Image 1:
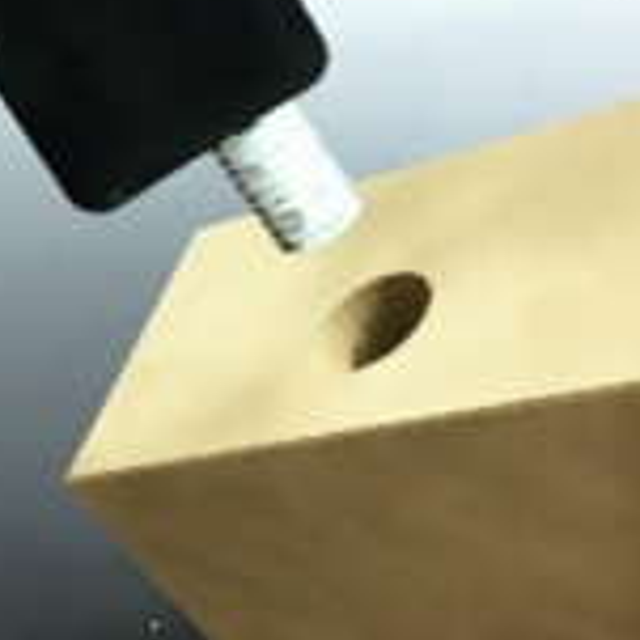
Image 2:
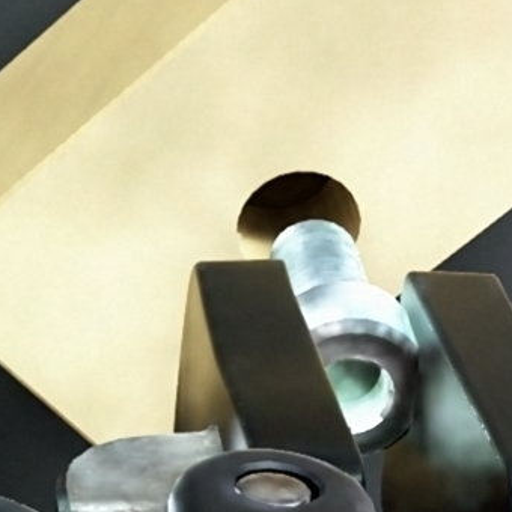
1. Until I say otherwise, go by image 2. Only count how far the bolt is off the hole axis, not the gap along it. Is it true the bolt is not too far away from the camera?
Yes
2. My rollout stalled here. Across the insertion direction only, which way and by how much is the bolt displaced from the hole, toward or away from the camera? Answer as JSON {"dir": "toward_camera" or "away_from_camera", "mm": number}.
{"dir": "toward_camera", "mm": 1.9}
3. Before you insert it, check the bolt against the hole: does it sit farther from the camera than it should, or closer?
Closer
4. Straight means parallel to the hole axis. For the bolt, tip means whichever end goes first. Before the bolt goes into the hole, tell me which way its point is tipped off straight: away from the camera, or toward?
Away
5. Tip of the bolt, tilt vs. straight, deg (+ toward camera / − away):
-4.7°
